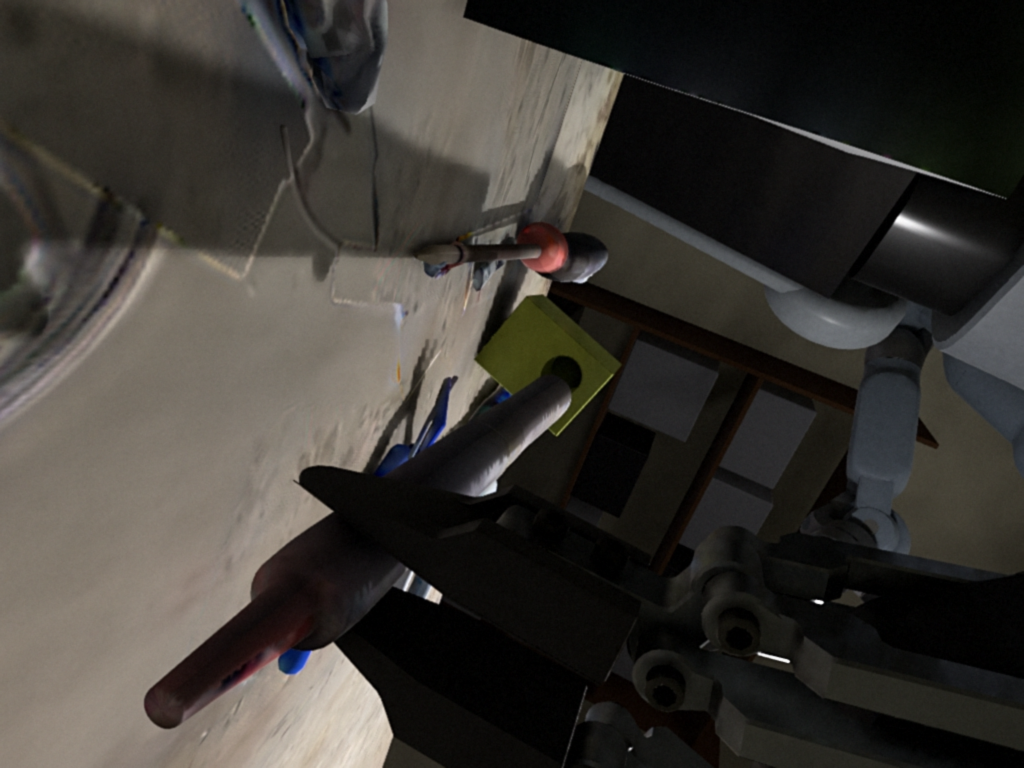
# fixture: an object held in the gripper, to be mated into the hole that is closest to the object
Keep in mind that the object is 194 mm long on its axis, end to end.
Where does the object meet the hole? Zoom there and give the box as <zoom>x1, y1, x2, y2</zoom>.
<zoom>470, 310, 630, 470</zoom>
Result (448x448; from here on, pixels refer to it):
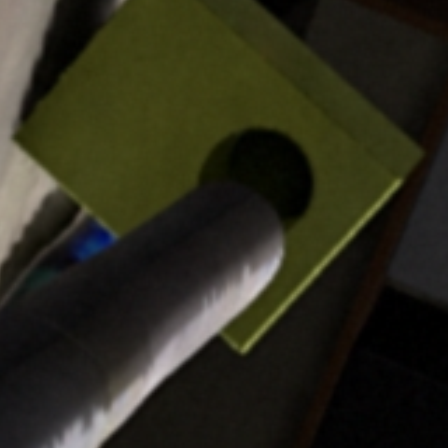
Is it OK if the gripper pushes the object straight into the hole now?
No. Move the object 4.8 mm to the left and 1.2 mm toward the top of the picture. Then guide it straight in.
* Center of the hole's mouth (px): (254,184)
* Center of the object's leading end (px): (221,241)
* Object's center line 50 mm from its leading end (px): (126,320)
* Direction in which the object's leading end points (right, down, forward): [0.28, -0.17, 0.95]
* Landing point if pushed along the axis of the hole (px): (282,192)
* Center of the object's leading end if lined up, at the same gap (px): (189,231)
